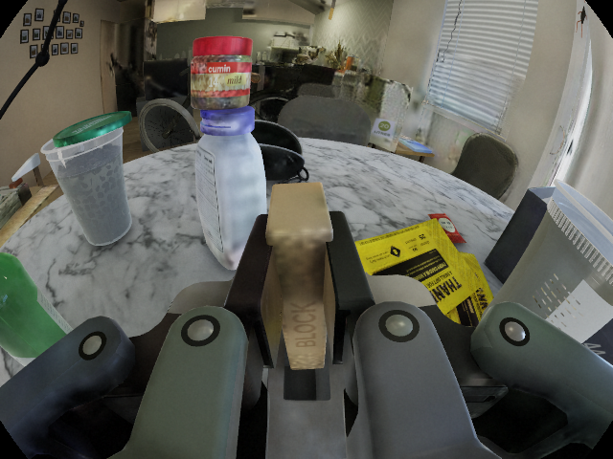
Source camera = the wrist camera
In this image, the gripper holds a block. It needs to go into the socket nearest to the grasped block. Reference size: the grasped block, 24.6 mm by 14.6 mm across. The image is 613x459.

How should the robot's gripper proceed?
Tilt the block's tail end 8.8 degrees right, pivoting on its lower end. Move the block 3.8 mm right and 10.0 mm towards the camera. Then slide it straight in.
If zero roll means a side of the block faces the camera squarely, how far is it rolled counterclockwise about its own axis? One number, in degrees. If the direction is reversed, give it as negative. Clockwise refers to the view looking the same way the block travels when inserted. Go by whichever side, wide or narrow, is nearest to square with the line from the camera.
-0.3
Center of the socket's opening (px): x=306, y=369
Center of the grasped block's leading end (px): x=306, y=346
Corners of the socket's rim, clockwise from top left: x=285, y=339, x=326, y=341, x=331, y=400, x=283, y=399
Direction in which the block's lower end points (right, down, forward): [0.03, 0.81, 0.59]
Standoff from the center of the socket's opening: 3.5 mm
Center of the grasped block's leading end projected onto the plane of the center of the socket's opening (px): x=305, y=349
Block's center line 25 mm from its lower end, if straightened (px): x=314, y=318
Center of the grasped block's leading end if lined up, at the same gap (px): x=307, y=366
